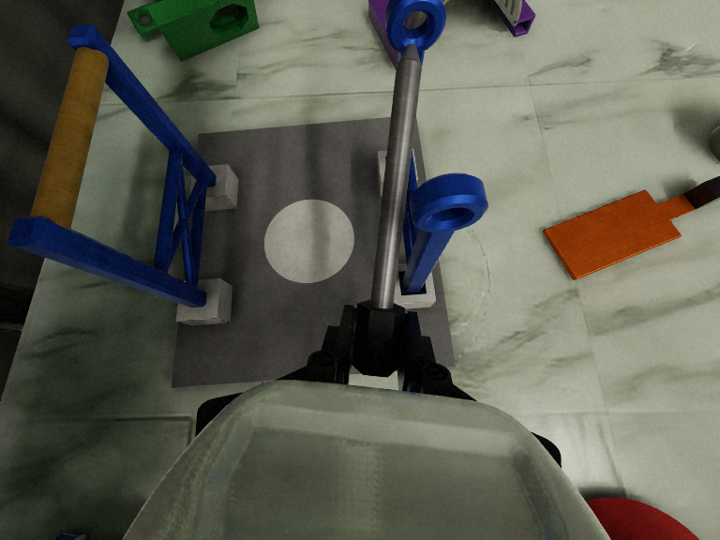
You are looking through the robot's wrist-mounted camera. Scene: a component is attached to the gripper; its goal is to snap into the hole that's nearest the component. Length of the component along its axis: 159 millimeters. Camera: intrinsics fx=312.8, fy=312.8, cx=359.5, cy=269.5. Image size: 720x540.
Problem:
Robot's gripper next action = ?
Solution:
Swing the component's rear end 17° right and 22° toward the camera, pivoting on its leading end. Shift the component 3.4 mm right. Then push it straight in.
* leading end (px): [411, 45]
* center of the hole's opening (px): [416, 29]
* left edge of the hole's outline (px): [399, 36]
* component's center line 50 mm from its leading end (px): [398, 156]
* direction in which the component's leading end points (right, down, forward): [0.10, -0.99, -0.14]
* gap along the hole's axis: 9.0 mm
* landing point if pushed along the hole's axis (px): [409, 31]
